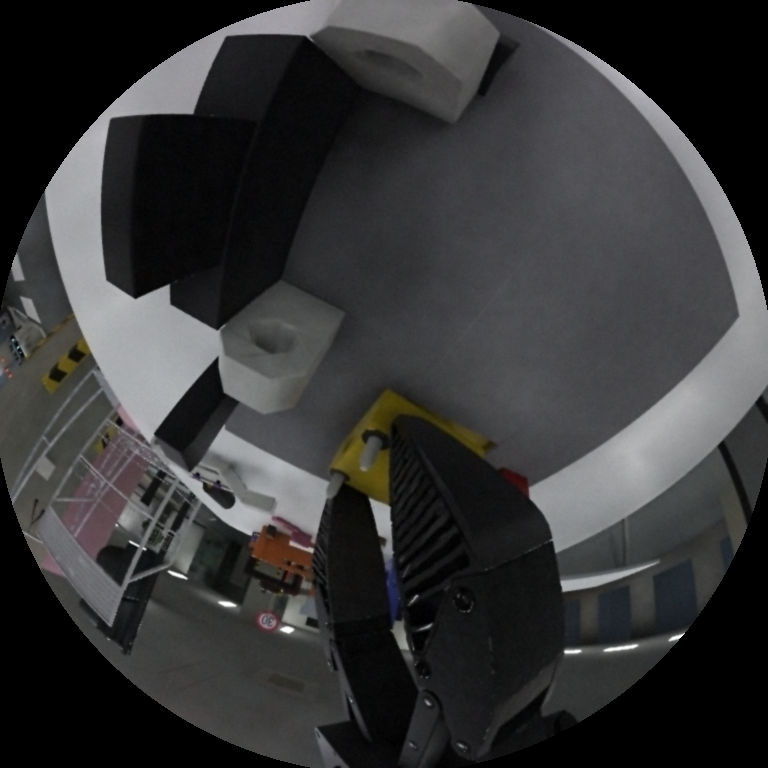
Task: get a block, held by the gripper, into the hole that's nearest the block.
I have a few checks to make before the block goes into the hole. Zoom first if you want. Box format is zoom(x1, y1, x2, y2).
zoom(240, 280, 550, 590)
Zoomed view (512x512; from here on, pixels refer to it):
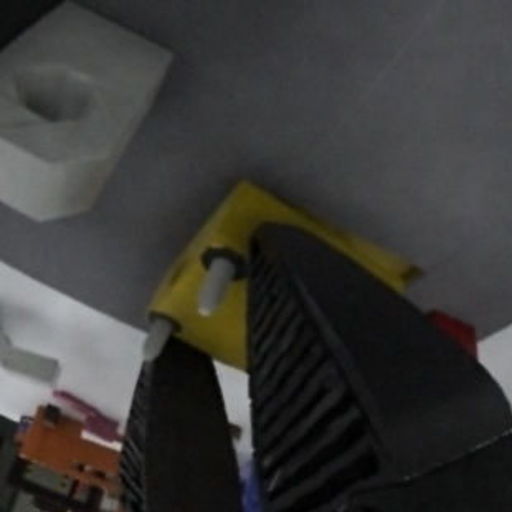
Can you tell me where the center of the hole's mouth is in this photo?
(306, 281)
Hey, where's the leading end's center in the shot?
(277, 273)
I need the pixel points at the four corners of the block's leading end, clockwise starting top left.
(244, 175), (404, 277), (299, 338), (170, 266)
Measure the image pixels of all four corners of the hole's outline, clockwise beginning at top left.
(276, 196), (427, 273), (324, 337), (197, 284)
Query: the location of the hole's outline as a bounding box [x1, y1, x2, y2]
[197, 196, 427, 337]
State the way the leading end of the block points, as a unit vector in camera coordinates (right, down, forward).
[0.30, -0.62, 0.73]
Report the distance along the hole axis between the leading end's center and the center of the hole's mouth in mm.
5.2 mm
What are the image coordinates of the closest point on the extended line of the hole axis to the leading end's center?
(304, 297)
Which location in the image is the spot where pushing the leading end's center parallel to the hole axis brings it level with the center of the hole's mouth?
(279, 257)
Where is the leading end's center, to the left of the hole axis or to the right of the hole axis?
Left
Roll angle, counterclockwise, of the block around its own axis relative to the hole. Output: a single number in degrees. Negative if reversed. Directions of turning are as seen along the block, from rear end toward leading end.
-0.9
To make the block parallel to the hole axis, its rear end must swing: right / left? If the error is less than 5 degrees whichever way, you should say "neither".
Right
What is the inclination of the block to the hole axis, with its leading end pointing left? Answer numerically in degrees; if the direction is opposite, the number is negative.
-6.7
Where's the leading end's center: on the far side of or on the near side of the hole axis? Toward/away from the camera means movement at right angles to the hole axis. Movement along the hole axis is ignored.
Near side
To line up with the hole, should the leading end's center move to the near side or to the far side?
Far side
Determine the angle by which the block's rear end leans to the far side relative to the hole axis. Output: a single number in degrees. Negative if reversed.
-1.8
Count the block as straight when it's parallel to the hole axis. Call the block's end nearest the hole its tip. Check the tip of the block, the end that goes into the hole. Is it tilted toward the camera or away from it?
Away from it
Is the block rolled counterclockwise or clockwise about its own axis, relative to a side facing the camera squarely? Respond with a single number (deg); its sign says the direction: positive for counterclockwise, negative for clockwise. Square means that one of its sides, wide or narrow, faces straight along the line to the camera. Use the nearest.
-21.5
